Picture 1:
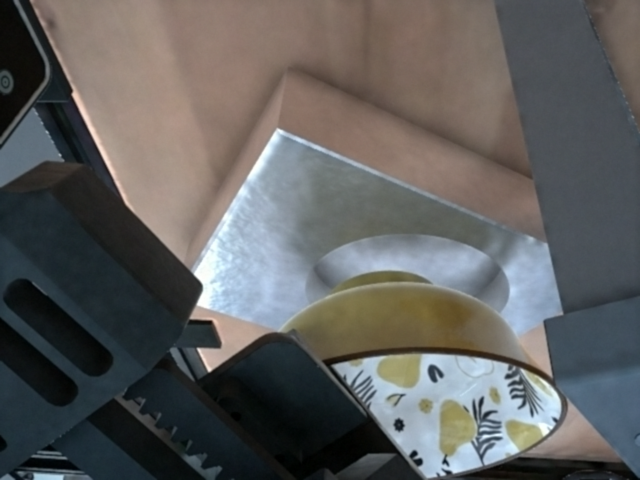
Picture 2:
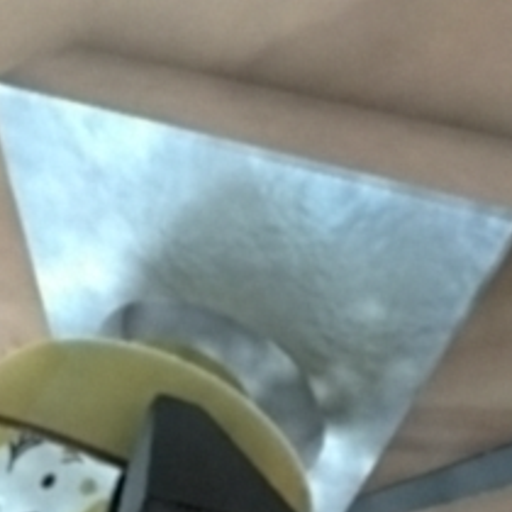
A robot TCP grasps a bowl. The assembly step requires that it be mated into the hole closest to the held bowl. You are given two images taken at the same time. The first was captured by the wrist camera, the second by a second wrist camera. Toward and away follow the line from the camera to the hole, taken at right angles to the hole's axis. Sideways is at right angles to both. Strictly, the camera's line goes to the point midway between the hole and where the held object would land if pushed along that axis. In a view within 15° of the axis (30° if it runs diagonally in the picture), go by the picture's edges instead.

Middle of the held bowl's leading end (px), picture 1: (381, 304)
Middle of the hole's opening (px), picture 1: (405, 296)
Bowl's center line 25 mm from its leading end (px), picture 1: (388, 356)
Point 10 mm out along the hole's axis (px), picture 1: (405, 316)
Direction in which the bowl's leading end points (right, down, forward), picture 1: [-0.04, -0.77, 0.64]
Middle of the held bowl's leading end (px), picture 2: (181, 393)
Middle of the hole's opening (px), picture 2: (200, 406)
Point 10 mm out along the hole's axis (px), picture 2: (187, 426)
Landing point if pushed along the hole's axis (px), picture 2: (187, 384)
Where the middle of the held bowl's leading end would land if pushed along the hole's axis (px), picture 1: (381, 295)
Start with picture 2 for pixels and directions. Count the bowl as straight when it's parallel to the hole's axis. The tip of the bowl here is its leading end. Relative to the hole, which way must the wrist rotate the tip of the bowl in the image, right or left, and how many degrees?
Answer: Right, 6 degrees
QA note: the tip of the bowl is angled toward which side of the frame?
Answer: Left
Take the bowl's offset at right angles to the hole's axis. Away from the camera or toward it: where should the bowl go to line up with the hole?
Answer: Away from it
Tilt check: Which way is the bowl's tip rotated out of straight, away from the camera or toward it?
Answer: The tip is rotated 3° toward the camera.
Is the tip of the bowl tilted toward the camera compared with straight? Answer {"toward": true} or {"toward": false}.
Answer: {"toward": true}
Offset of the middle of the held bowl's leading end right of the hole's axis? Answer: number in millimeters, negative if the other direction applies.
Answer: -7.7
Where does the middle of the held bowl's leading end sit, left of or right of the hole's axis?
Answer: Left
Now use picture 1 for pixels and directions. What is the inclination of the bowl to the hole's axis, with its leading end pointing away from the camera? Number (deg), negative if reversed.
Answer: +2
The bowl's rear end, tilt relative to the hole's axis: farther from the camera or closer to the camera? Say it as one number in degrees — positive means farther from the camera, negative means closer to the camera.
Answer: -2
